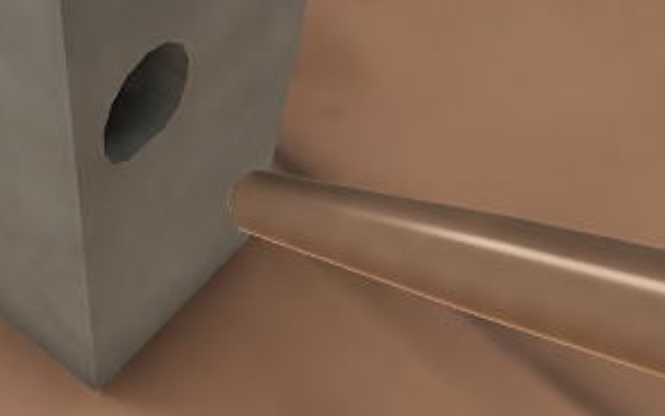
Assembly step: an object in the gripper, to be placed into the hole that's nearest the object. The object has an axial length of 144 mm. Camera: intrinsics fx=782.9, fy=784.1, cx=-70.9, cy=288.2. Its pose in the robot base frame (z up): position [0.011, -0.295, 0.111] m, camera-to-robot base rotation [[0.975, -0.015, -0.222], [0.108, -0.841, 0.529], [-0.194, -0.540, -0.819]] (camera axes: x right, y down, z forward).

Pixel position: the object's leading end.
(236, 196)

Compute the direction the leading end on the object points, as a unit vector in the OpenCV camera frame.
[-0.60, -0.32, 0.73]

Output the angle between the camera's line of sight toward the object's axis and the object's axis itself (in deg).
60°

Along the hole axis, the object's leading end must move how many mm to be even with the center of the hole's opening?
12.4 mm

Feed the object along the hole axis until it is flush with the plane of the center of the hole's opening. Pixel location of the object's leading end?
(132, 137)

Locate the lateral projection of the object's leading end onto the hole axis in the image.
(256, 161)

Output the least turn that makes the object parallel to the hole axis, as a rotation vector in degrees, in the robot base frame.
[12, 13, -3]

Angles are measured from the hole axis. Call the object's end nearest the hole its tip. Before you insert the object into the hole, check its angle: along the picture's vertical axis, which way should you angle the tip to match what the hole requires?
Up

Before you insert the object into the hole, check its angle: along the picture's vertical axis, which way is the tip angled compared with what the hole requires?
Down

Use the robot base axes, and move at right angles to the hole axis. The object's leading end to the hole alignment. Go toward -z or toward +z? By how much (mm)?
+z, 2.8 mm

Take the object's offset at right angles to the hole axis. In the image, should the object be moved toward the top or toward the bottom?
Top

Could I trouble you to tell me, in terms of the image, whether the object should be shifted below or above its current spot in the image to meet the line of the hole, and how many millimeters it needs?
Above, 3.5 mm

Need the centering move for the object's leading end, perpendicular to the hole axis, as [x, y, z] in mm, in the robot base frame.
[1.5, 1.7, 2.8]

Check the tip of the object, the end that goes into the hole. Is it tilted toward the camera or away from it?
Away from it
